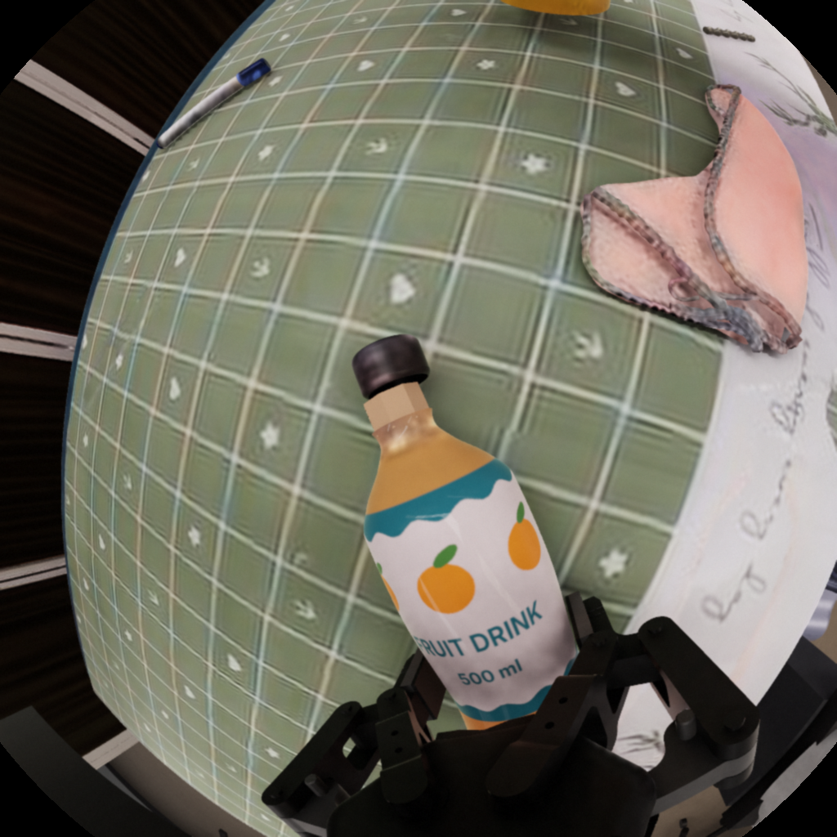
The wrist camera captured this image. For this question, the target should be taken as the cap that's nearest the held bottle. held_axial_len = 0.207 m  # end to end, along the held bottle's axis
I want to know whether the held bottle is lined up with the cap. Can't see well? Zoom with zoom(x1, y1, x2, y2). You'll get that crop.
zoom(230, 320, 510, 600)
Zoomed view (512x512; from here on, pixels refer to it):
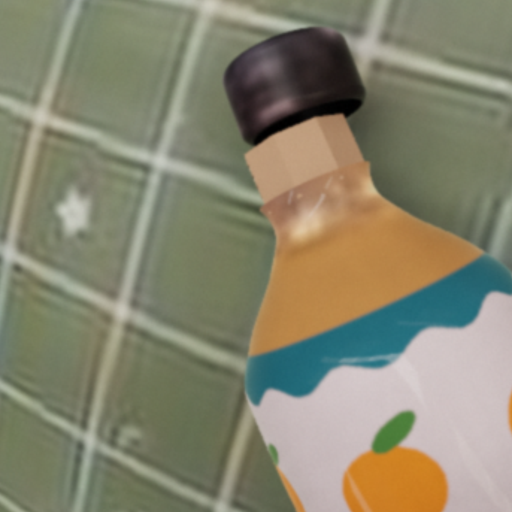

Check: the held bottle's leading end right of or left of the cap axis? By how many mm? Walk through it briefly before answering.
Leading end at [293, 138], cap at [307, 122]
Gap along the axis ≈ 2.6 mm
Pushed straight in, it lands at [289, 127]
Its miss has a component of 18.9 px left
Scale that way ≈ 4.5 px/mm
Offset = 18.9 / 4.5 = 4.2 mm
=> 4.2 mm left

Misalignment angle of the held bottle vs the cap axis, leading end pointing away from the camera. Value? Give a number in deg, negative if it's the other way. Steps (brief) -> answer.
If it were straight, the held bottle would be seen about 79° from end-on
It's seen about 78° from end-on
Its back end leans 79 - 78 = 1° closer to the camera, so its leading end points farther from the camera
=> +1

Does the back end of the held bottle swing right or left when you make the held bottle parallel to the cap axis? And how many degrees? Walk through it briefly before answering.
Leading end at [293, 138]
50 mm back along its center line: [385, 348]
If it were straight, that would be at [375, 352]
The difference has a component of 11.1 px right
At about 4.64 px/mm, that's 11.1 / 4.64 = 2.4 mm
Its back end leans asin(2.4 / 50) = 3° that way, so its leading end points left
=> 3° left
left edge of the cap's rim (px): [253, 143]
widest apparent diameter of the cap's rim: 116 px
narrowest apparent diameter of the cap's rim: 25 px
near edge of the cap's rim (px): [303, 109]
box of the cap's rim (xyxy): [252, 97, 361, 145]
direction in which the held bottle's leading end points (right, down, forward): [-0.40, -0.91, 0.12]
